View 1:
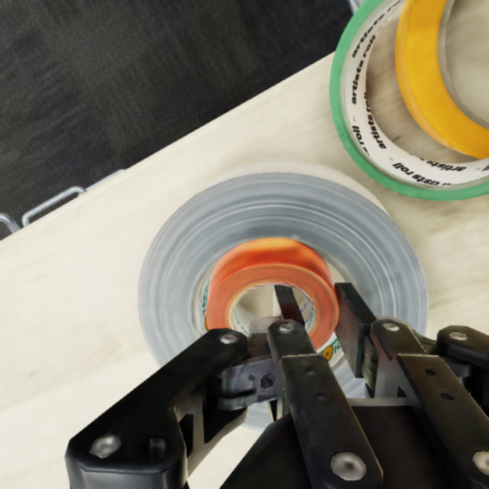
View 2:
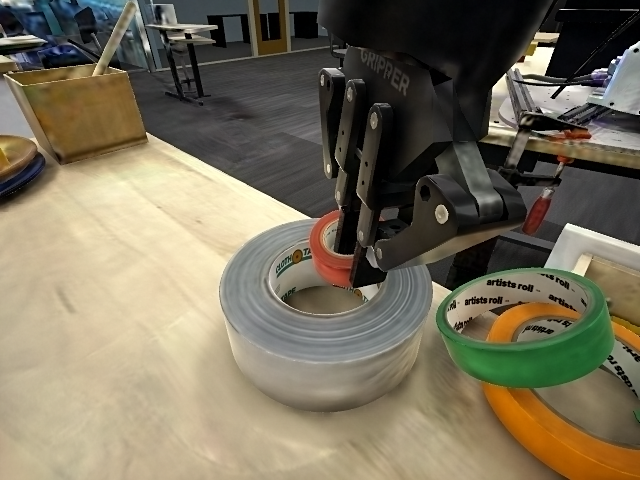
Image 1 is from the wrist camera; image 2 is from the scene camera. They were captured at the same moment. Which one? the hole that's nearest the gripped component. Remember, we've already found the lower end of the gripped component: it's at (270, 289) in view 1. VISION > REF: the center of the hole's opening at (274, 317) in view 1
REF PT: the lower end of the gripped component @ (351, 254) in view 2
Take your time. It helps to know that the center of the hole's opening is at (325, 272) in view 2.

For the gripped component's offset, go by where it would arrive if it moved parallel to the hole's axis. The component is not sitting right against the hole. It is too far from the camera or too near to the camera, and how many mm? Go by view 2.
Too far from the camera, by 9 mm.
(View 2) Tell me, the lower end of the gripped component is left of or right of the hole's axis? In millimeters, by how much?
17 mm right
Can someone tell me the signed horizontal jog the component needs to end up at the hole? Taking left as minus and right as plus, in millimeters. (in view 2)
-17 mm
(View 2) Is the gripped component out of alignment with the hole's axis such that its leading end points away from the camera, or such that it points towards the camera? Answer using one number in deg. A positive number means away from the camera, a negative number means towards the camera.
12.0
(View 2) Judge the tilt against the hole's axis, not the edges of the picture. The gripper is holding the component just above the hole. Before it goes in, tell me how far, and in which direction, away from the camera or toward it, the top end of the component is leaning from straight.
12.0 degrees, toward the camera
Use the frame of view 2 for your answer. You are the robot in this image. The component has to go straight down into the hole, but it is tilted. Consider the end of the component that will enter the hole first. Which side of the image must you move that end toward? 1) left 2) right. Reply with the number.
1
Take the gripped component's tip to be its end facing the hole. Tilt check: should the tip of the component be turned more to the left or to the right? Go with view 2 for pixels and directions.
left
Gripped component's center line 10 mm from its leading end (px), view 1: (272, 303)
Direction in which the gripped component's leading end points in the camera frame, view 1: [-0.01, -0.51, 0.86]
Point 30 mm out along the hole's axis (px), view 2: (325, 236)
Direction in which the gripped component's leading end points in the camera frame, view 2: [0.14, 0.67, 0.73]
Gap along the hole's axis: 9 mm
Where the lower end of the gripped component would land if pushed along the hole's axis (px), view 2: (351, 264)
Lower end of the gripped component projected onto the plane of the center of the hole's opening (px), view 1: (272, 280)
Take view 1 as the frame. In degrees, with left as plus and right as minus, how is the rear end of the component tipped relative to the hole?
-9.5°
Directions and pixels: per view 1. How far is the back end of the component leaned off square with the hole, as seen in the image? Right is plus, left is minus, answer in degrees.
9.5°
